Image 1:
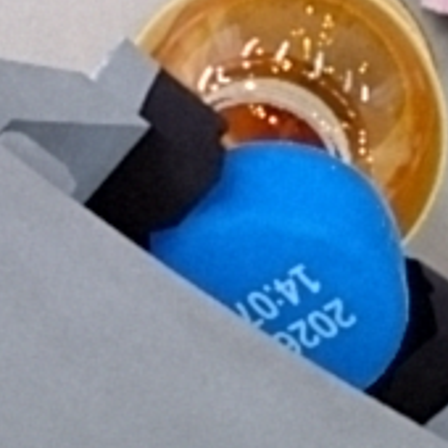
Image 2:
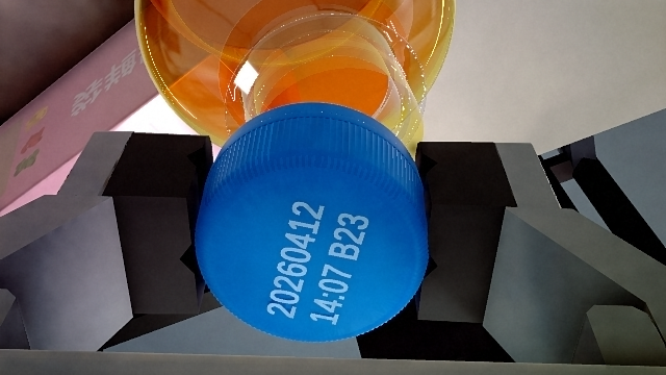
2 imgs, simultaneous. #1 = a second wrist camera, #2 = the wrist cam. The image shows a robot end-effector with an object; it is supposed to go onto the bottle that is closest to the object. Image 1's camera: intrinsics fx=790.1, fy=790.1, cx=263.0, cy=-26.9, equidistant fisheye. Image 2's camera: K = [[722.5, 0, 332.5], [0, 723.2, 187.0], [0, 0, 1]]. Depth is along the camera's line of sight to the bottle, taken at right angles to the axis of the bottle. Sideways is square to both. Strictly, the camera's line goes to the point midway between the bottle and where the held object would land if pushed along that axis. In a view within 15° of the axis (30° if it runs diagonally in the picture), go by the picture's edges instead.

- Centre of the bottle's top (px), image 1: (253, 183)
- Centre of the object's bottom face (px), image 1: (272, 250)
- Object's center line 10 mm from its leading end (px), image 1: (268, 305)
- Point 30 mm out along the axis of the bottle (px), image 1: (215, 259)
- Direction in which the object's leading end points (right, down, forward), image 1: [0.04, -0.24, 0.97]
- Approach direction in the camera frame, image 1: [0.11, 0.01, 0.99]
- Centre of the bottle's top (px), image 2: (331, 120)
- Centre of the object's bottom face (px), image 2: (315, 196)
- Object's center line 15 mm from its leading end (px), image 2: (310, 266)
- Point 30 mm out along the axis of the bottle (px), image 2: (378, 263)
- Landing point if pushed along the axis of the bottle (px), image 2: (296, 123)
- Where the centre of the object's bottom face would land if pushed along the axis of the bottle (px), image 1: (284, 209)
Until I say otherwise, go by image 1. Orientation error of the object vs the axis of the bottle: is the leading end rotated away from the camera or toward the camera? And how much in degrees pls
Toward, 13°
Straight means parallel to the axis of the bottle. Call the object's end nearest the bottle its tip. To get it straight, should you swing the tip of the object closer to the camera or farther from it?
farther
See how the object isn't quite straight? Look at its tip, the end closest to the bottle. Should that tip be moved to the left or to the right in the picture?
Right
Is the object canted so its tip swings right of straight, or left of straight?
Left
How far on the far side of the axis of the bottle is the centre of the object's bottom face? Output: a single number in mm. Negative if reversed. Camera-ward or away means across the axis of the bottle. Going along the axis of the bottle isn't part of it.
2
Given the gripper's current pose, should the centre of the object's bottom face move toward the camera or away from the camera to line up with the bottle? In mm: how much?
Toward, 2 mm
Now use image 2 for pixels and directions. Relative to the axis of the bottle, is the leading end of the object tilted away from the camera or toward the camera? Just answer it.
Away
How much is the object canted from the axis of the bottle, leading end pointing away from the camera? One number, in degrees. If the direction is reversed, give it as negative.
12
